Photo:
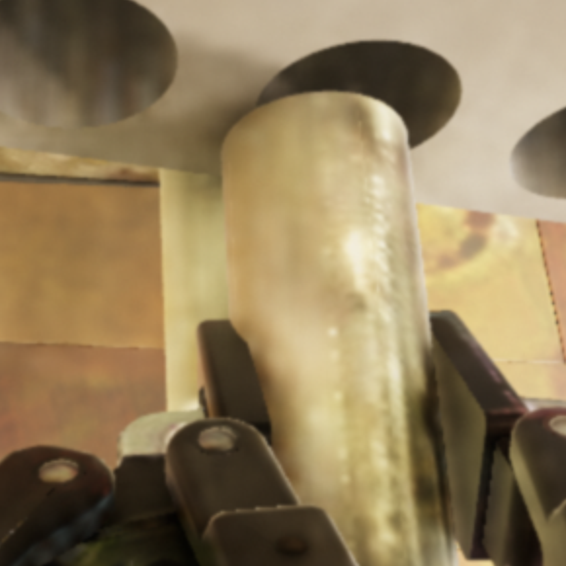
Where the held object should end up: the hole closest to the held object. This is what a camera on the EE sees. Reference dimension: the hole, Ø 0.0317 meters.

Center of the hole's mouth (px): (356, 108)
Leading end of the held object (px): (312, 144)
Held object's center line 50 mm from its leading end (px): (338, 437)
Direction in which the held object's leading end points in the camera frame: [-0.02, -0.93, 0.37]
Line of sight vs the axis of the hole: 54°
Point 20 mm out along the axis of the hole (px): (369, 219)
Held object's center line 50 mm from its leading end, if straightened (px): (339, 434)
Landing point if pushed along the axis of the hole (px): (312, 140)
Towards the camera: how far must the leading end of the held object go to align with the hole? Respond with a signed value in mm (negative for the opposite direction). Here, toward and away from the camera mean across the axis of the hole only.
6.9
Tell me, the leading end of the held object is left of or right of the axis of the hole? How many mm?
Left, 7.4 mm
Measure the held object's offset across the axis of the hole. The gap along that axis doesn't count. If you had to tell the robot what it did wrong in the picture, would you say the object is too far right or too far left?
I'd say it's too far left.
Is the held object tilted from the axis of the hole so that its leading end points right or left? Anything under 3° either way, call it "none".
none
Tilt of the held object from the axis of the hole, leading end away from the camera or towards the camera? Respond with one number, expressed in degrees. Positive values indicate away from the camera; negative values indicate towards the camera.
-1
